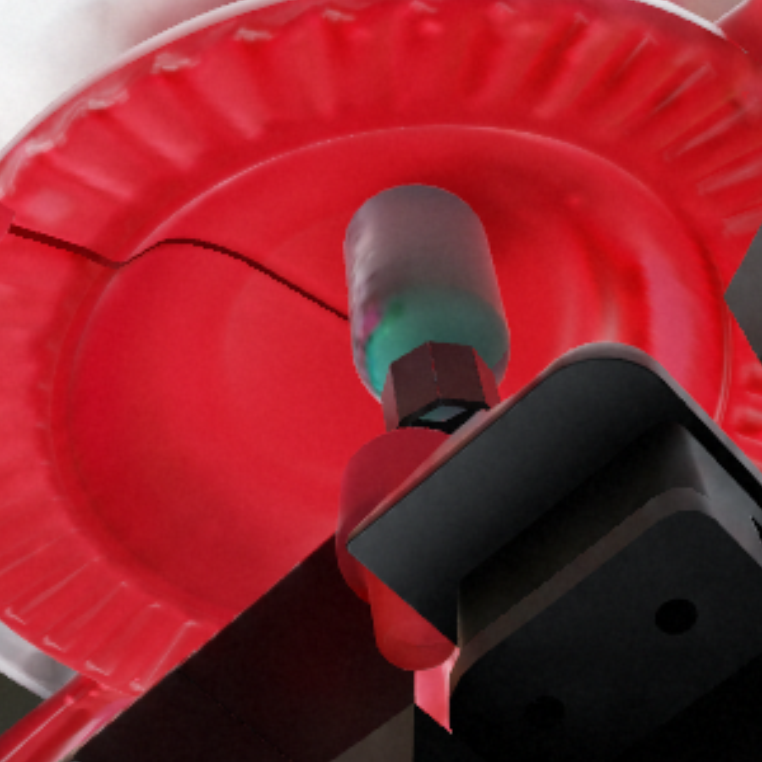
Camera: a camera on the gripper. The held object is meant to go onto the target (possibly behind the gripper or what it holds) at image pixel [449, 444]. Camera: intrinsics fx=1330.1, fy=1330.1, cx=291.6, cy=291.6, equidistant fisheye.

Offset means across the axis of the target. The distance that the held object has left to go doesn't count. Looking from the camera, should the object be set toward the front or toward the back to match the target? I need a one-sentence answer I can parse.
It should be set toward the front.
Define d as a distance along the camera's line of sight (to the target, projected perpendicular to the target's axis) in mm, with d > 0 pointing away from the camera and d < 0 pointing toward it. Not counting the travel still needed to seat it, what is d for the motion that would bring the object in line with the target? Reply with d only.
-2
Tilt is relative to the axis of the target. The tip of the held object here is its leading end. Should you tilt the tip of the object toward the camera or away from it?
toward
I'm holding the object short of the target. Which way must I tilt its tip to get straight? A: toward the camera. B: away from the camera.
A
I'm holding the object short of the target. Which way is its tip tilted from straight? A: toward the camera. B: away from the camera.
B
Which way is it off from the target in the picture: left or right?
Left
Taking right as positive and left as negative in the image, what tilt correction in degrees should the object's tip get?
-3°
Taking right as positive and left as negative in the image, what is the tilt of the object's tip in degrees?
3°
